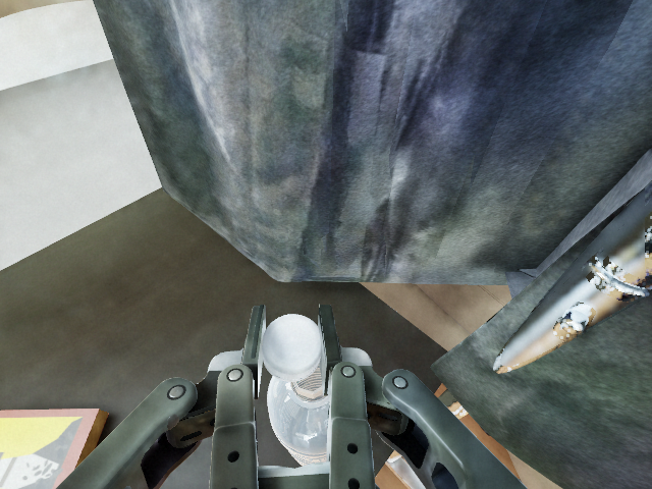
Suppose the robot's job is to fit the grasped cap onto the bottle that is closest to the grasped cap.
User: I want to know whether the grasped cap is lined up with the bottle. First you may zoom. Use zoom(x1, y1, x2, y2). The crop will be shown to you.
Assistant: zoom(190, 280, 330, 420)
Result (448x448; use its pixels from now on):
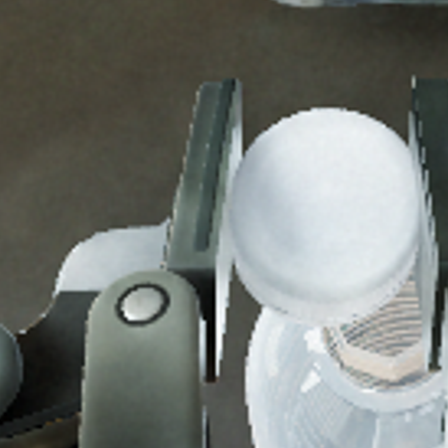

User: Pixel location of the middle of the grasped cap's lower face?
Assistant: [326, 227]

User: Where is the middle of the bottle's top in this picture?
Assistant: [386, 295]

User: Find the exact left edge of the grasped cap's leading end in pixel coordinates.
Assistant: [230, 249]

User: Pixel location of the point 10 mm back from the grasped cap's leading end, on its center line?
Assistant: [328, 202]

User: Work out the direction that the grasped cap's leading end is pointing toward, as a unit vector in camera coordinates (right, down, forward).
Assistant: [-0.11, 0.63, 0.77]

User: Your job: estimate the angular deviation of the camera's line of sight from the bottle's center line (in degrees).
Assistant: 18°

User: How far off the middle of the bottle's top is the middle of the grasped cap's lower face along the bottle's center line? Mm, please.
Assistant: 29 mm

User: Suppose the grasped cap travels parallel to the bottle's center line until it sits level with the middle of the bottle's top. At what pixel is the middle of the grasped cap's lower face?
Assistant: [343, 290]

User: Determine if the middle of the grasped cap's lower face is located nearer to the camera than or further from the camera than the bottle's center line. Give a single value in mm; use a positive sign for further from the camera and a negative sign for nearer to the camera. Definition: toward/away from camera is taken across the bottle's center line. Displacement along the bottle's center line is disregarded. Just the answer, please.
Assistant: 3

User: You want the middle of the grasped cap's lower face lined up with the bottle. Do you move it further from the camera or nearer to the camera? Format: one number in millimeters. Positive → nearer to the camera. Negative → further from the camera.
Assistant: 3

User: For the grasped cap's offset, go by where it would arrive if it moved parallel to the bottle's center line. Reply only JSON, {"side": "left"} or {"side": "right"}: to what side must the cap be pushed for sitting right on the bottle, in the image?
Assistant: {"side": "right"}

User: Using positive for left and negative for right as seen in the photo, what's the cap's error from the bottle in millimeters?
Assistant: +7 mm

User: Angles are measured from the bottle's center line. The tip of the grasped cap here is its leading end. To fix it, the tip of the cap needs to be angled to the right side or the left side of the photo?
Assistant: It needs to be angled to the right side.

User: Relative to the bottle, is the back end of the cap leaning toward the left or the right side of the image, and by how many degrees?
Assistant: Toward the right side, 7 degrees
